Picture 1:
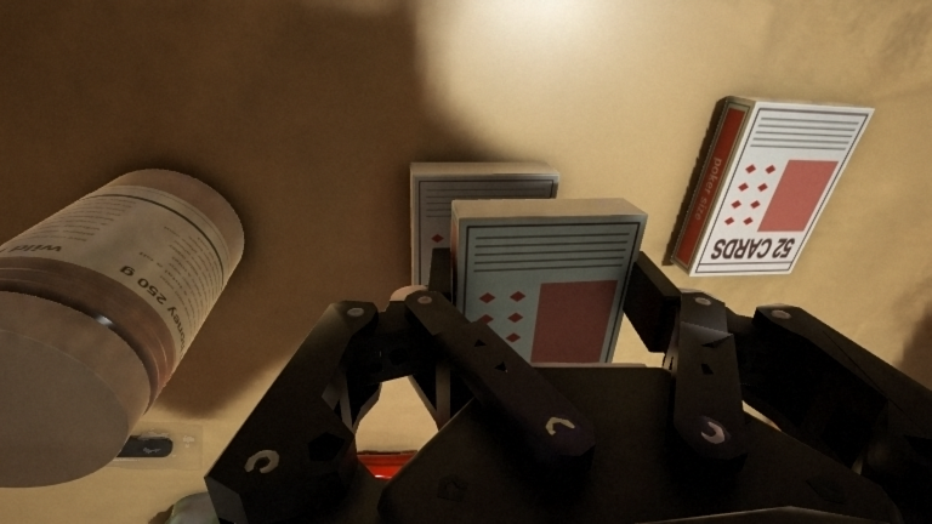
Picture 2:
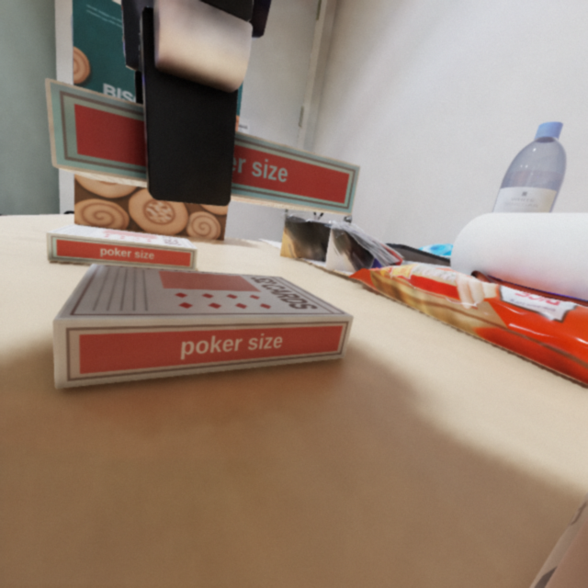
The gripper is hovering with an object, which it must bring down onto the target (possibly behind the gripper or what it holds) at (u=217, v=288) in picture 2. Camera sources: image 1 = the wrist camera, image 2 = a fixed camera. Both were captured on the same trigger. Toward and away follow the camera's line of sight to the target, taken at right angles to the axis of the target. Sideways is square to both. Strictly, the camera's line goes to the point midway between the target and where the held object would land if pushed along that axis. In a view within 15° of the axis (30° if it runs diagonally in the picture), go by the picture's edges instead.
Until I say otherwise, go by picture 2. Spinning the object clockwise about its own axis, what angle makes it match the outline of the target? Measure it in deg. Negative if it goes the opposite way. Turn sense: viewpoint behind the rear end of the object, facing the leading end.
0

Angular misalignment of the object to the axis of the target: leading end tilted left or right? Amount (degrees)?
2 degrees right

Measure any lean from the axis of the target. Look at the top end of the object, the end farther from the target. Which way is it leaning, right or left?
Left

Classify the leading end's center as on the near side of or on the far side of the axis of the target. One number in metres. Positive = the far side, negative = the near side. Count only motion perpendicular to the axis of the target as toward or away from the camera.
0.011

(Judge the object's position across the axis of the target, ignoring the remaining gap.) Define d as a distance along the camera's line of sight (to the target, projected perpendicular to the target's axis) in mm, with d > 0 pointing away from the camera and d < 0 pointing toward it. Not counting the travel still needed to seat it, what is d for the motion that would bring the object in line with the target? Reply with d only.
-11

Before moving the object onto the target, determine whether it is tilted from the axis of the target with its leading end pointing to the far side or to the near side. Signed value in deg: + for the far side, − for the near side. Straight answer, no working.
1
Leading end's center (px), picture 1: (527, 303)
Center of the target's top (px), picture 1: (481, 265)
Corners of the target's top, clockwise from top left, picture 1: (411, 173), (561, 172), (535, 334), (413, 343)
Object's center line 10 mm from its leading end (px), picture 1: (534, 317)
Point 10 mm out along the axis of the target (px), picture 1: (486, 276)
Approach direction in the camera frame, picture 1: [-0.17, -0.49, 0.86]
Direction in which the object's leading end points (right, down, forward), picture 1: [-0.15, -0.45, 0.88]
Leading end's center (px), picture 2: (215, 196)
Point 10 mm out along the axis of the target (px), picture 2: (220, 264)
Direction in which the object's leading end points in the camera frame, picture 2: [-0.14, 0.95, 0.27]
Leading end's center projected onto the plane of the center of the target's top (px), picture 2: (207, 280)
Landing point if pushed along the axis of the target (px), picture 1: (506, 261)
